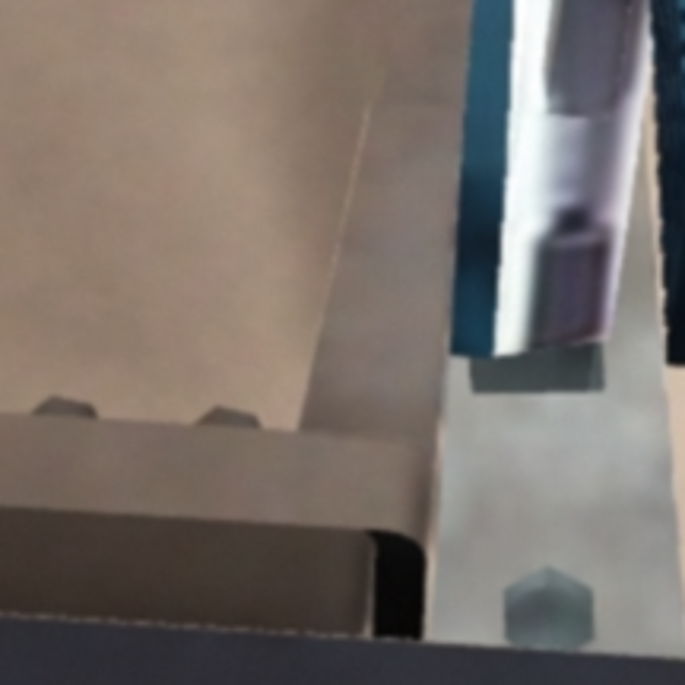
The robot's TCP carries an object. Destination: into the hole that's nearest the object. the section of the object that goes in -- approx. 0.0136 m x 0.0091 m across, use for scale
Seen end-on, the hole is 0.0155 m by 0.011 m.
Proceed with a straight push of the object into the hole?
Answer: No. Twist the object 9° clockwise, as seen from its rear end. Then push it straight in.
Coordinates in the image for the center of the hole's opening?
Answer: (535,349)
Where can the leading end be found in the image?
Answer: (543,318)
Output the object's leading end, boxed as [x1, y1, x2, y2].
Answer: [478, 276, 609, 362]
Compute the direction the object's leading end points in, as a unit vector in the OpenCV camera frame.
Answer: [-0.03, 0.55, 0.83]
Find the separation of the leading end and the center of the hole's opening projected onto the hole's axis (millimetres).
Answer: 6.8
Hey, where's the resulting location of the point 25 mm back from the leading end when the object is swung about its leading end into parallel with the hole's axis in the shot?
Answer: (554,203)
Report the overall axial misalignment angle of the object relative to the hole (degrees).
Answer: 1
